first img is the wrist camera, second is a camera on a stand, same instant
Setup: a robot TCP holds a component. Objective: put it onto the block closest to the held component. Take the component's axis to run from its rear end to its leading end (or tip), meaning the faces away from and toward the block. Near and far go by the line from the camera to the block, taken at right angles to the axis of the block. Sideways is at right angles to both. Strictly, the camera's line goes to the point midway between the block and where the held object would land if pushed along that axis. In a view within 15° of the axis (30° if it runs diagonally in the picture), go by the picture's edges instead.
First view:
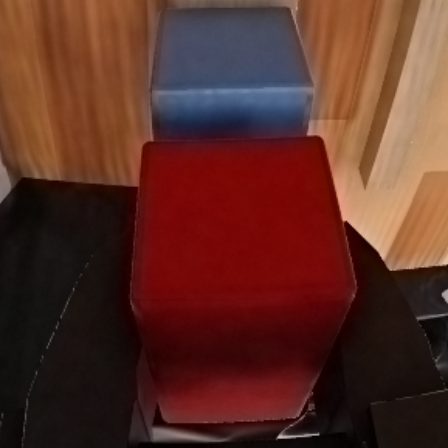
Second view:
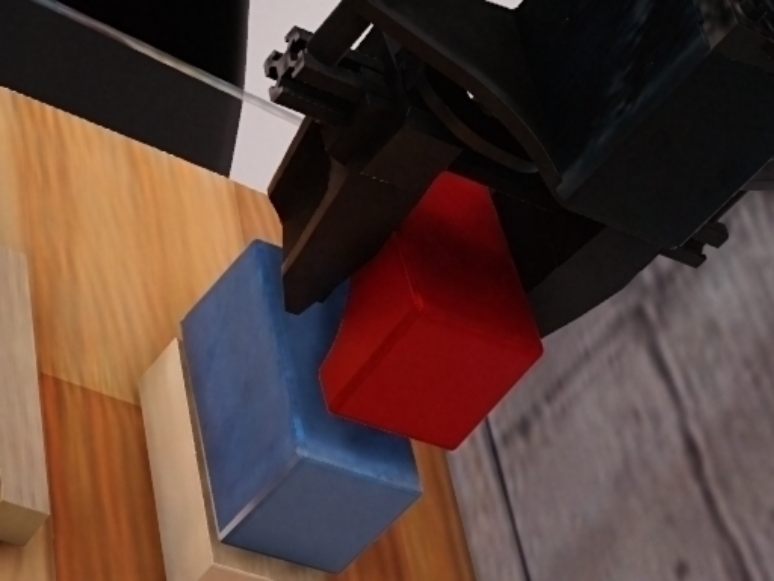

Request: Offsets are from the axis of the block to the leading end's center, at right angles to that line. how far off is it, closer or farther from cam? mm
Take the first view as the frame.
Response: farther, 3.8 mm
